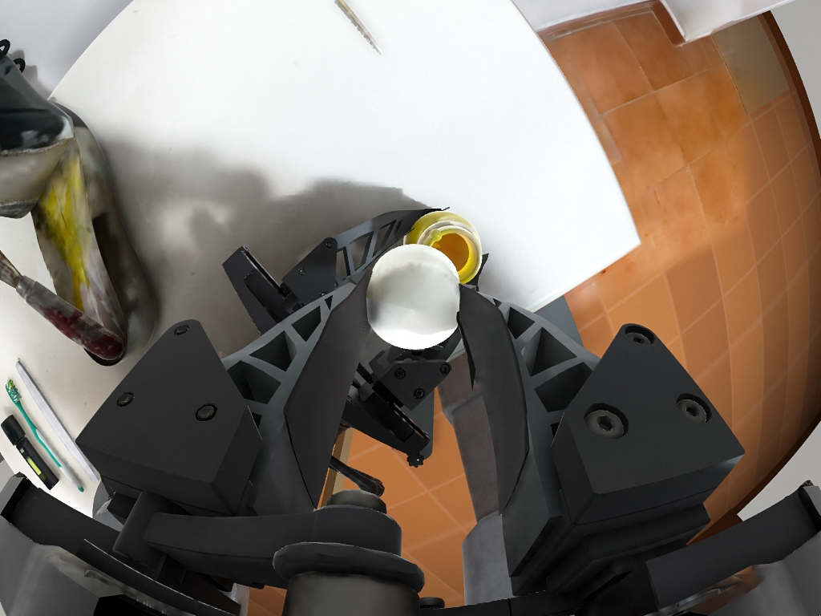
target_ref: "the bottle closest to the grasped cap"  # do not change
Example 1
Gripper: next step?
Tilt the grasped cap's tail end 3.2° right and 13.9° toward the top of the picture, pivoting on its leading end. Move the grasped cap 18 mm right and 7 mm toward the top of the picture. Then push it straight on.
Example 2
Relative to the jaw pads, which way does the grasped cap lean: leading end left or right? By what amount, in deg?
0.0°
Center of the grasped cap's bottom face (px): (414, 286)
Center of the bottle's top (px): (452, 256)
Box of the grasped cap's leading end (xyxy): [369, 243, 459, 324]
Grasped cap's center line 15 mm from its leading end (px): (413, 307)
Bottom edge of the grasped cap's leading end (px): (414, 325)
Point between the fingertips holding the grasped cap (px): (414, 284)
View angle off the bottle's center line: 11.1°
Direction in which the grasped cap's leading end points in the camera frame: [0.02, -0.48, 0.87]
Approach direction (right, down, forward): [-0.04, -0.26, 0.96]
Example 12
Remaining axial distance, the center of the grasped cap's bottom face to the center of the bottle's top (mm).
Unclear when looking along the axis: about 30 to 46 mm. A side view would settle it.
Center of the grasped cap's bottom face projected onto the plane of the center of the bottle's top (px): (410, 271)
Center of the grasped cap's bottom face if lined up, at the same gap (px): (466, 267)
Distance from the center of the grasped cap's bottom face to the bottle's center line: 19 mm
